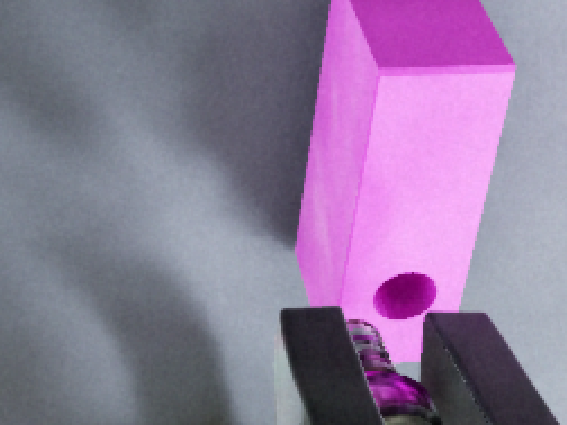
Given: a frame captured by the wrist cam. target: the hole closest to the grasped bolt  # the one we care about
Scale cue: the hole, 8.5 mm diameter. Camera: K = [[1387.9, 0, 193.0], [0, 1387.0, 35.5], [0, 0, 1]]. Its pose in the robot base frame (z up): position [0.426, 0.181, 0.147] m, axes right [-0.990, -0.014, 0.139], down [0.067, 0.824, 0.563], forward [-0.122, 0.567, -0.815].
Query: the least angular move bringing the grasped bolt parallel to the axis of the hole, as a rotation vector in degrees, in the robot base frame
[-17, -3, 0]

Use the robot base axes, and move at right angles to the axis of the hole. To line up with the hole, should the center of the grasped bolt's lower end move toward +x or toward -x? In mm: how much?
-x, 8.0 mm

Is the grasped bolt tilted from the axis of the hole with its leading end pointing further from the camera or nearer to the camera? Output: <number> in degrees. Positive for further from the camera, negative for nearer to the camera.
+17

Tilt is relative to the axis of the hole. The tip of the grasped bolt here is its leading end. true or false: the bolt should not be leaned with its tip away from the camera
true

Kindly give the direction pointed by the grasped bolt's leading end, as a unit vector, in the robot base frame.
[-0.04, 0.29, -0.95]

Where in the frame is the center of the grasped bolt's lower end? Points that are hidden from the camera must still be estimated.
[352, 346]

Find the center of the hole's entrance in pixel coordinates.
[405, 296]

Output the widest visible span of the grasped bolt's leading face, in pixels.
62 px

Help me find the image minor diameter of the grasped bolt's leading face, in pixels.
54 px

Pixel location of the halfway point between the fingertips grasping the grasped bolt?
[374, 387]

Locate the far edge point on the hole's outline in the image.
[412, 317]

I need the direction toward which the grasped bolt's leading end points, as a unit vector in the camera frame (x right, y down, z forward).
[-0.09, -0.30, 0.95]

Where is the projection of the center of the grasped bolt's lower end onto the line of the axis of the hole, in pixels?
[415, 325]

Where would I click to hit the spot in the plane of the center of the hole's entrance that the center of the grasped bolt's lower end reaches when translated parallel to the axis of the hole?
[343, 317]
